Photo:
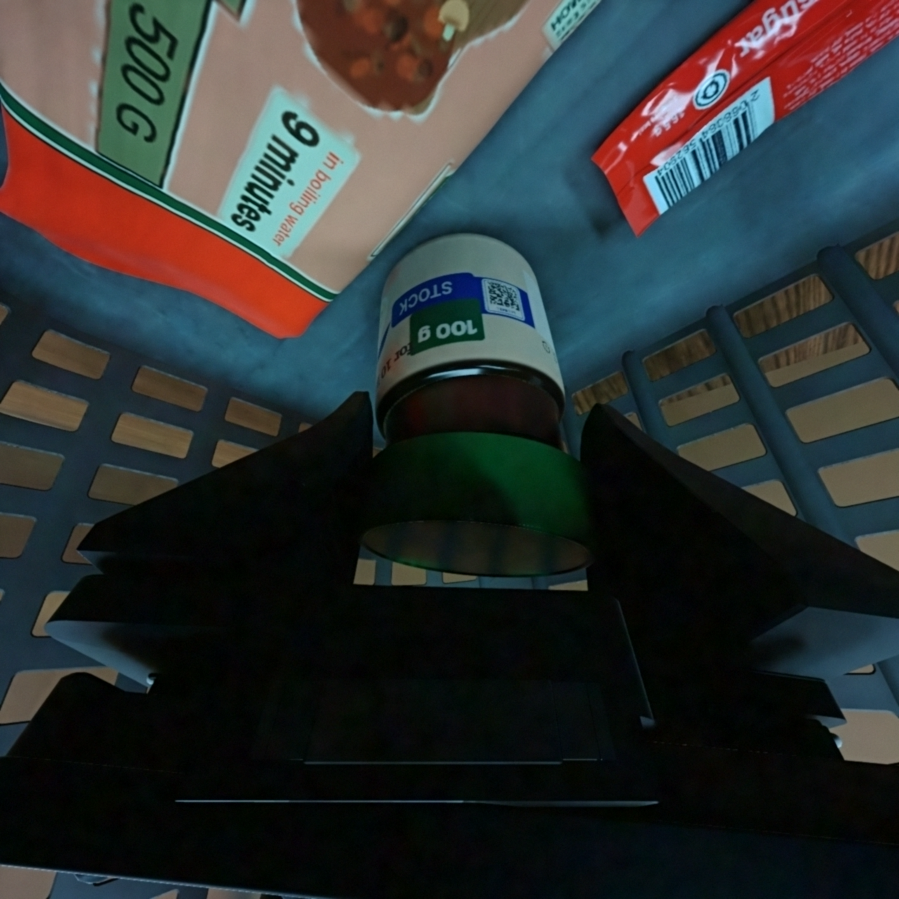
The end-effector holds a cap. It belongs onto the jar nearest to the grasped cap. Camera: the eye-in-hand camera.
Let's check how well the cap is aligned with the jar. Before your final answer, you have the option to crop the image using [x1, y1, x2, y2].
[250, 340, 630, 720]
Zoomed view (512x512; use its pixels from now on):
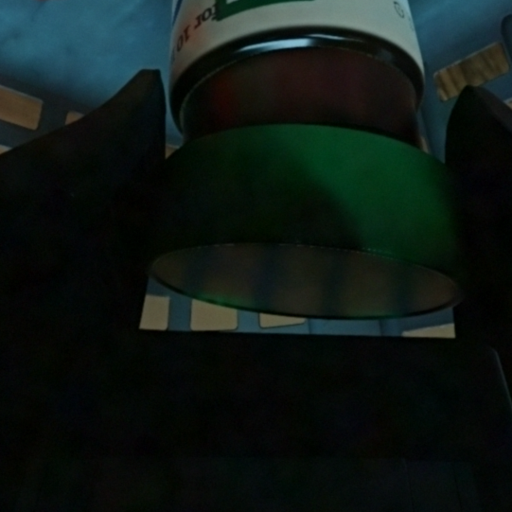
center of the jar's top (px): (303, 183)
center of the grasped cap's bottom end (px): (306, 197)
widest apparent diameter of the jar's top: 246 px
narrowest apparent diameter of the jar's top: 99 px
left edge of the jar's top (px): (183, 194)
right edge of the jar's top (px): (426, 173)
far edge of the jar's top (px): (306, 223)
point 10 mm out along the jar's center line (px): (306, 222)
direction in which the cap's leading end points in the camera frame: [0.09, -0.88, 0.46]
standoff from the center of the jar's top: 7.0 mm
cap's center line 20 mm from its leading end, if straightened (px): (314, 288)
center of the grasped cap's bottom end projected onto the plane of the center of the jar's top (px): (303, 169)
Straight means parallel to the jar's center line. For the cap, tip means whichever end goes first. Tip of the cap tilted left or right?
Right
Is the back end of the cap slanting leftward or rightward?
It slants leftward.
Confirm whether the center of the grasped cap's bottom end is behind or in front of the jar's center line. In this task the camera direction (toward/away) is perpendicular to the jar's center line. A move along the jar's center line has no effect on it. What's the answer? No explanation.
in front
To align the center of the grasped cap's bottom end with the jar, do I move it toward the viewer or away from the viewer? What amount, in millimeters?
away, 8.2 mm
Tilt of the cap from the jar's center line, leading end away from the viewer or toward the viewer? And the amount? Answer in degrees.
away, 1°
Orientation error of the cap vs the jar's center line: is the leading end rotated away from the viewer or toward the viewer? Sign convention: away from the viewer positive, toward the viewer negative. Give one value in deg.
1
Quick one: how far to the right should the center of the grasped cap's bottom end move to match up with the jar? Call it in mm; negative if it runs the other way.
-0.5
